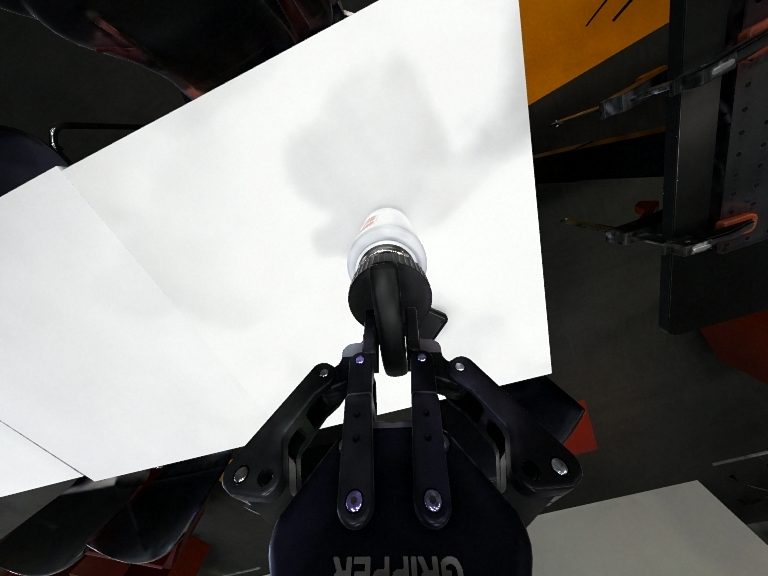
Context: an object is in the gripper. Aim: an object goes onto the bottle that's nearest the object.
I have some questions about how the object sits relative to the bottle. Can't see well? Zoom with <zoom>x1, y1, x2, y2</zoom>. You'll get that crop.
<zoom>330, 190, 500, 360</zoom>
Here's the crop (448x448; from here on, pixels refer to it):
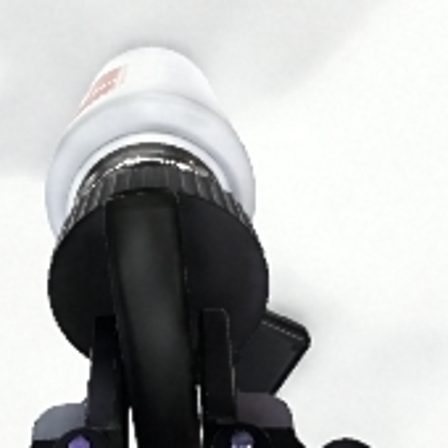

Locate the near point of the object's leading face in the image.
x=156, y=164

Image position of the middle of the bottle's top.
x=149, y=233

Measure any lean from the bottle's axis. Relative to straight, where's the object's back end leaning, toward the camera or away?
It's leaning away from the camera.

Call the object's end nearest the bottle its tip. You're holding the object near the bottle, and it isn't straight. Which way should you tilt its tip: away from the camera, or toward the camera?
away

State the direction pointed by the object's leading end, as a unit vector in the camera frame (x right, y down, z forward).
[0.00, -0.48, 0.88]

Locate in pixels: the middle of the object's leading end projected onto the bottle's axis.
x=149, y=256

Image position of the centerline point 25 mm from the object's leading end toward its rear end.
x=158, y=299

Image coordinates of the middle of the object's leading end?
x=157, y=259

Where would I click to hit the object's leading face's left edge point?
x=57, y=261

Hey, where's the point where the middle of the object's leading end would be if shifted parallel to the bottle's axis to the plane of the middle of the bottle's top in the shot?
x=156, y=235
